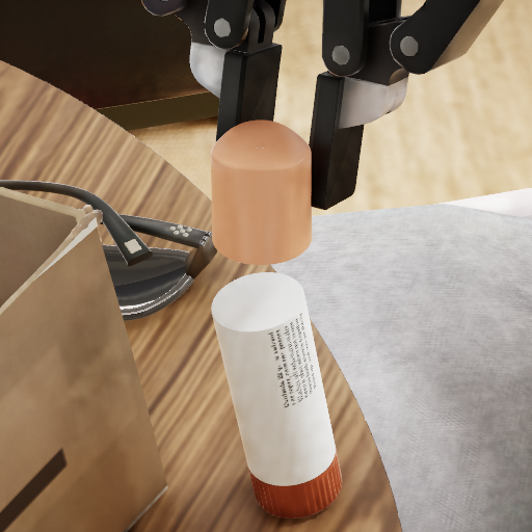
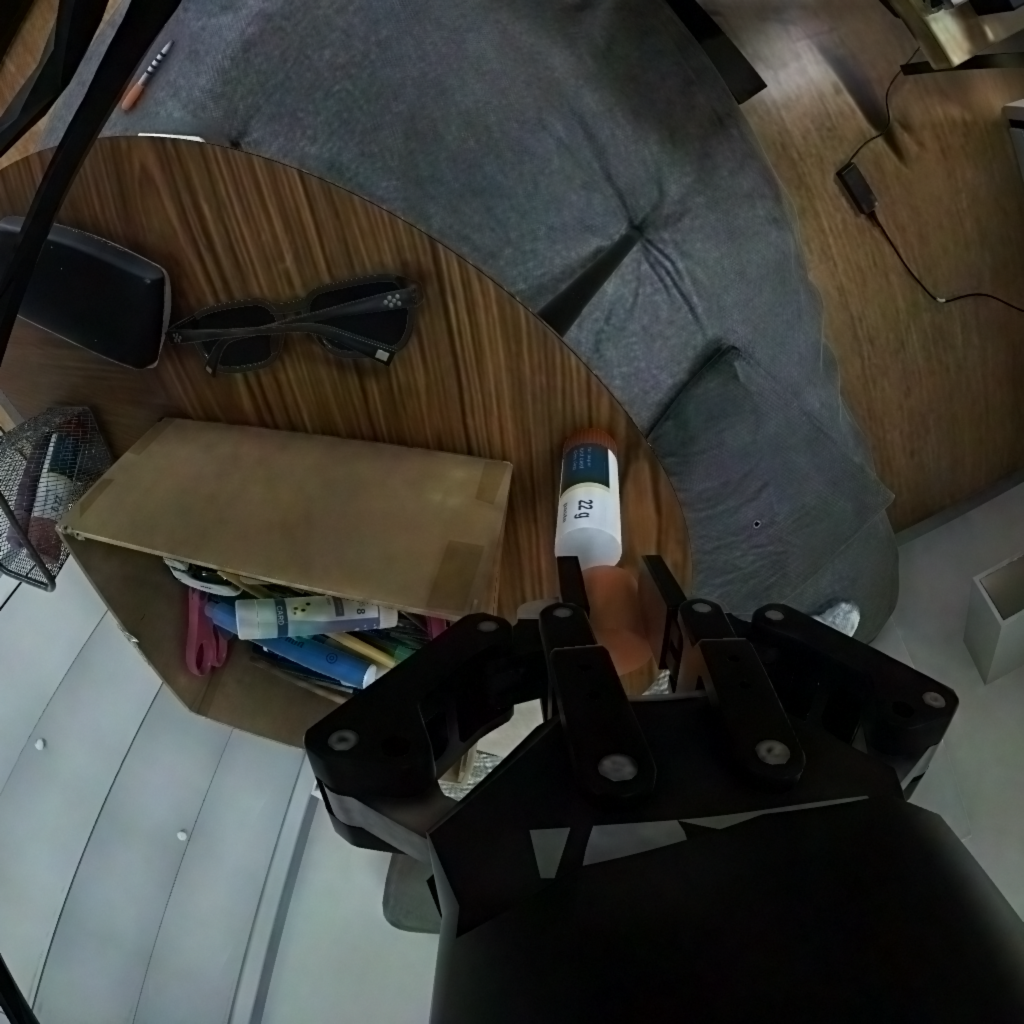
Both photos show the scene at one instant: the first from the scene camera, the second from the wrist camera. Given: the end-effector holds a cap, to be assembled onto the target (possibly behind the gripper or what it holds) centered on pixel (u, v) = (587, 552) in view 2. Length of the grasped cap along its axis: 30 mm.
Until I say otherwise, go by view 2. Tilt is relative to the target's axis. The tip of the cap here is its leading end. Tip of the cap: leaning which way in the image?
Left
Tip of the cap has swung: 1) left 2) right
1
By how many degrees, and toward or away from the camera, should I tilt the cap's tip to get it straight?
6 degrees, toward the camera.
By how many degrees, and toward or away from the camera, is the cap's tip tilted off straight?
6 degrees, away from the camera.
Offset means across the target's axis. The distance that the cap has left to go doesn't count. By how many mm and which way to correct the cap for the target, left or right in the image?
5 mm left
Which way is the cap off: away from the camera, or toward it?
toward
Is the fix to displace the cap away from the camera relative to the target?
Yes
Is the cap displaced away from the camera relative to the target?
No
